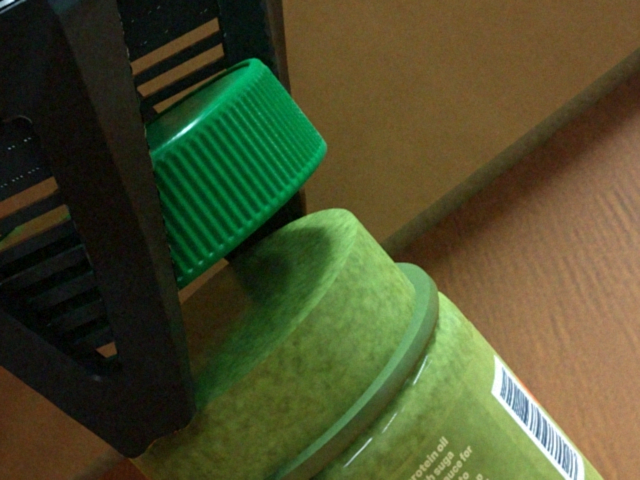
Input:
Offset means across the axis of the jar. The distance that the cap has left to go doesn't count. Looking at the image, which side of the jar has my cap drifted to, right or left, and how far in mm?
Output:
Right, 0.8 mm
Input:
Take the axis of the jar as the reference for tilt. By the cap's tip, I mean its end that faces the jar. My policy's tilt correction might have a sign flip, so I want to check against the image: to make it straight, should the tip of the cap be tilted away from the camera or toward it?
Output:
The tip should be tilted away from the camera.
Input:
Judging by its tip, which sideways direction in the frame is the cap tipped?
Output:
Left
